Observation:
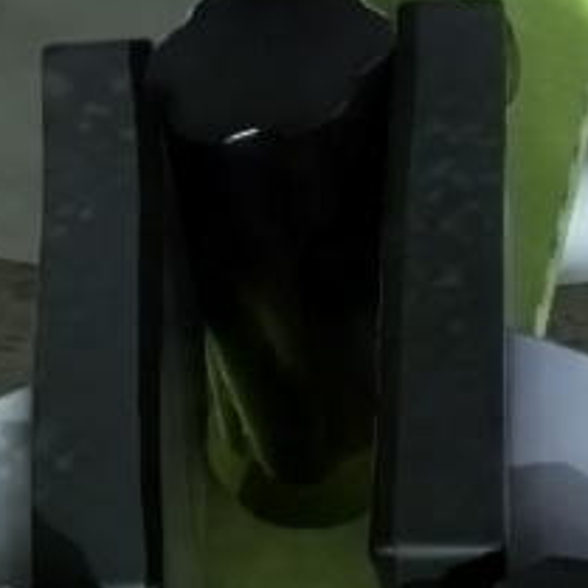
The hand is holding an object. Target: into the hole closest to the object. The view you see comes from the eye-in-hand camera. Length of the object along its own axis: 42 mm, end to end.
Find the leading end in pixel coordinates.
(321, 404)

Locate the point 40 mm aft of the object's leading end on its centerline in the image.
(257, 58)

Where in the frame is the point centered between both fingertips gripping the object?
(301, 115)

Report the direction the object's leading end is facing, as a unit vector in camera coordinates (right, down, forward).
[0.05, 0.71, 0.70]

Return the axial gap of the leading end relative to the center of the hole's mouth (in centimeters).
0.30 cm

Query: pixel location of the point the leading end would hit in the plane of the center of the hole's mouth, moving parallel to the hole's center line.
(322, 416)

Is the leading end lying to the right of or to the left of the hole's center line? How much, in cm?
Right, 0.05 cm

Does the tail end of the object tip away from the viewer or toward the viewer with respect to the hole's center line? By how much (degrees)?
Away, 14 degrees

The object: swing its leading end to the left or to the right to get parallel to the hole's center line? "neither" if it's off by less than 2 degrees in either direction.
neither
